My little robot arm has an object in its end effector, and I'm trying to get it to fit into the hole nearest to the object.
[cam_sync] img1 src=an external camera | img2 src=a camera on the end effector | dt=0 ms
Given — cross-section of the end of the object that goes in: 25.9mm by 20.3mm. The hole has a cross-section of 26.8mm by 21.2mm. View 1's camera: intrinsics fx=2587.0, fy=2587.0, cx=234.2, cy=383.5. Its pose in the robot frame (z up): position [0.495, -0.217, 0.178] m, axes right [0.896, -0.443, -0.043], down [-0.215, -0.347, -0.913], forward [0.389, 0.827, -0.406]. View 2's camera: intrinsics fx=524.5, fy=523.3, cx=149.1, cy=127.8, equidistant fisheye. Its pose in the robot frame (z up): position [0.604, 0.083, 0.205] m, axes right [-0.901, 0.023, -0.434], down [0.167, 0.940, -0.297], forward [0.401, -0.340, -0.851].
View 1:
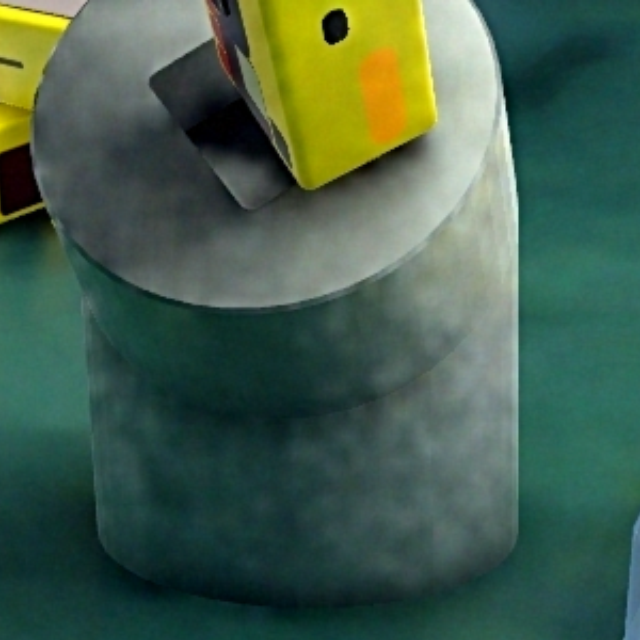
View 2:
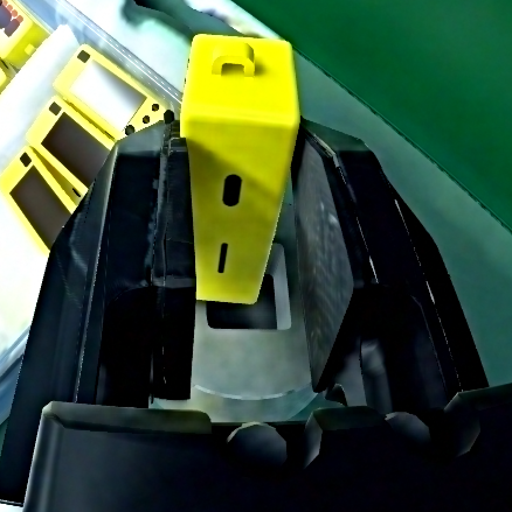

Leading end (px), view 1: (328, 96)
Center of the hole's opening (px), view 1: (261, 104)
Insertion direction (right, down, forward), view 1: [0.17, 0.47, 0.87]
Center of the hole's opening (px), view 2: (247, 283)
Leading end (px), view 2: (219, 262)
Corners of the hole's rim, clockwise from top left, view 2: (206, 240), (283, 243), (291, 329), (206, 328)
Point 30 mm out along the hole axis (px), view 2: (266, 209)
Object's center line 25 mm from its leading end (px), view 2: (227, 200)
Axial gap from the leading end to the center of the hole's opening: 1.4 mm
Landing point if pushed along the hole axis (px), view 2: (219, 265)
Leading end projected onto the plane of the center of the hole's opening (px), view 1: (329, 102)

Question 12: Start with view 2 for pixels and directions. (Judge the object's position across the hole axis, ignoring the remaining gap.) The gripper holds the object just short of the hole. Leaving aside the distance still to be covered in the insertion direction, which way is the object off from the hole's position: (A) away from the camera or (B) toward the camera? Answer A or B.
A

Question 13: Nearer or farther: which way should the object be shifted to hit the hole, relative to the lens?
Nearer

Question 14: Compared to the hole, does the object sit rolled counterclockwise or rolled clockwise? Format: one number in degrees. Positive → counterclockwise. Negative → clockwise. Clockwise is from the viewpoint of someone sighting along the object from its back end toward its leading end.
-4.7

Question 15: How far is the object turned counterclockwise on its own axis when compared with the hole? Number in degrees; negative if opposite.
-4.7

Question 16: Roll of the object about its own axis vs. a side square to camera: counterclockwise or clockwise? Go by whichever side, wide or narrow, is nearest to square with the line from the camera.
Counterclockwise

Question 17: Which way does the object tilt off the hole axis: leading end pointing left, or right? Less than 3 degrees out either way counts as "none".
none

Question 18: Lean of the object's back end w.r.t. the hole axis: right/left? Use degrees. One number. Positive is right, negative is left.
-1.3

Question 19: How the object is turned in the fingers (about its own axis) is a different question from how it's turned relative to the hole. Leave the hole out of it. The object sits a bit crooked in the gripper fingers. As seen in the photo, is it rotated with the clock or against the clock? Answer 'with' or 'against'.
with

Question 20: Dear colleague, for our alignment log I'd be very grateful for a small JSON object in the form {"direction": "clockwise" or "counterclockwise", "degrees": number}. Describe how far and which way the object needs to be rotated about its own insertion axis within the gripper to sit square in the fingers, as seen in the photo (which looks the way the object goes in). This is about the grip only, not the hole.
{"direction": "counterclockwise", "degrees": 5.3}
